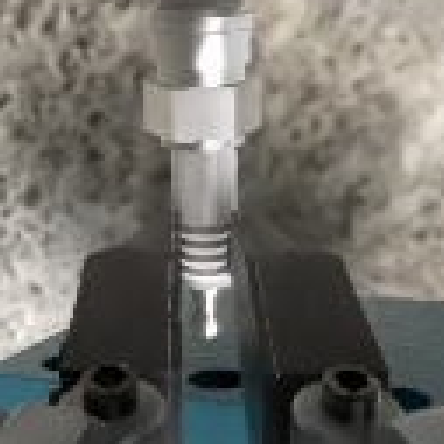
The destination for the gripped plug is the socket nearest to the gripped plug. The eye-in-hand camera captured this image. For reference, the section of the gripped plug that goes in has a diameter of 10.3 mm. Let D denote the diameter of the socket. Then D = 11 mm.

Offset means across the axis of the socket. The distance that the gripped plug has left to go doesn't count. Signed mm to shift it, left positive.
-1.6 mm

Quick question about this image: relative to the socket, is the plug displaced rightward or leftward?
It's displaced leftward.

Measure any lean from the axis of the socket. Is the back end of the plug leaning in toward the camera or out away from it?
toward

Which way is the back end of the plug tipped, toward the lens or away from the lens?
Toward the lens

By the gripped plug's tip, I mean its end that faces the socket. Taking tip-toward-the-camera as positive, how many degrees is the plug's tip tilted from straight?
-13 degrees
